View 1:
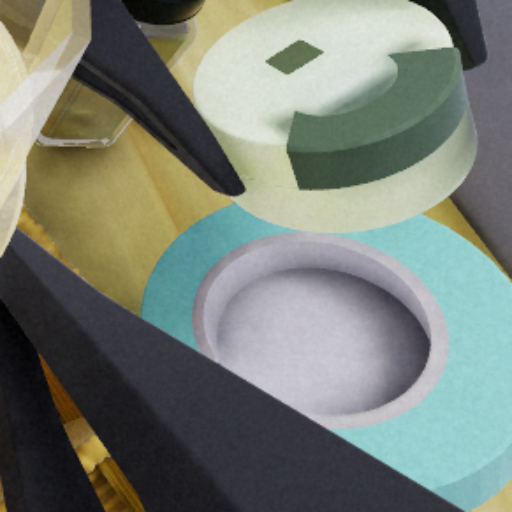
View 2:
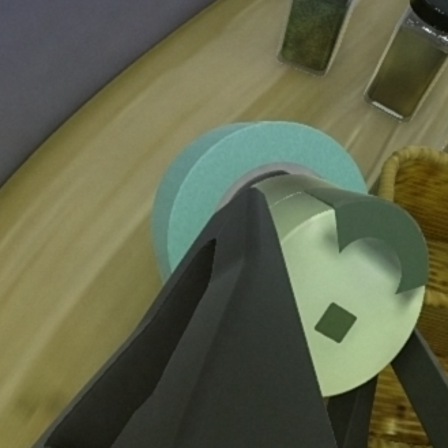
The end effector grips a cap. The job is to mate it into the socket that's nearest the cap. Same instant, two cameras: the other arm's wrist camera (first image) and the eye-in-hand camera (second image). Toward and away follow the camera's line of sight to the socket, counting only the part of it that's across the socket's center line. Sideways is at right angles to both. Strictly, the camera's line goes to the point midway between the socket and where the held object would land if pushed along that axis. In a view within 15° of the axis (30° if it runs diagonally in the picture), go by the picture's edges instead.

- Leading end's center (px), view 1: [330, 146]
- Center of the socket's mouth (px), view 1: [305, 321]
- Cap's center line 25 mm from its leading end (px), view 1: [310, 76]
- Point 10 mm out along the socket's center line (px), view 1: [299, 306]
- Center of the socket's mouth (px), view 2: [280, 236]
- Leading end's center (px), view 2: [289, 266]
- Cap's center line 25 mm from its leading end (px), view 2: [336, 302]
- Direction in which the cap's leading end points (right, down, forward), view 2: [-0.45, -0.33, 0.83]
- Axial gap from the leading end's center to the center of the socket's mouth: 56 mm
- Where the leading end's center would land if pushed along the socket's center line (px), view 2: [221, 226]
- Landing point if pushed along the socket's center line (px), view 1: [357, 256]

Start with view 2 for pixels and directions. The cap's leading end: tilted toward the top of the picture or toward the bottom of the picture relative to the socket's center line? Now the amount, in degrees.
Up, 3°

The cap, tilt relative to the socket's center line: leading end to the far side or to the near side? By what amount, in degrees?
Far side, 1°

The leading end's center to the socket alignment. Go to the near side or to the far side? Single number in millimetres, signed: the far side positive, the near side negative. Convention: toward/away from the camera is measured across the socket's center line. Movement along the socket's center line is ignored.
+24

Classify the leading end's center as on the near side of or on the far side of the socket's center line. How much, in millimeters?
Near side, 24 mm
